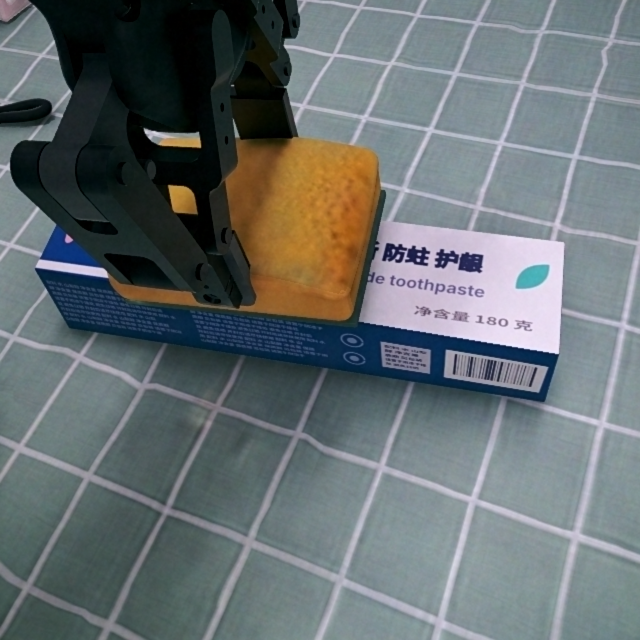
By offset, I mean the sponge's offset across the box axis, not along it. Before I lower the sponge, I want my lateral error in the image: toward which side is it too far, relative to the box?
The left.
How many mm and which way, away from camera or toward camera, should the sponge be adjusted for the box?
4.7 mm toward the camera.
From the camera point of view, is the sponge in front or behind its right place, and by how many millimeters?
Behind, 4.7 mm
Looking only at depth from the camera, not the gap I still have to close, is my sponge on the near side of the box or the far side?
It's on the far side.
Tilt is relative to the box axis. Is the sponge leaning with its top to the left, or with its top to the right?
Top to the left
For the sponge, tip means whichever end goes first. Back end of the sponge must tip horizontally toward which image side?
Right
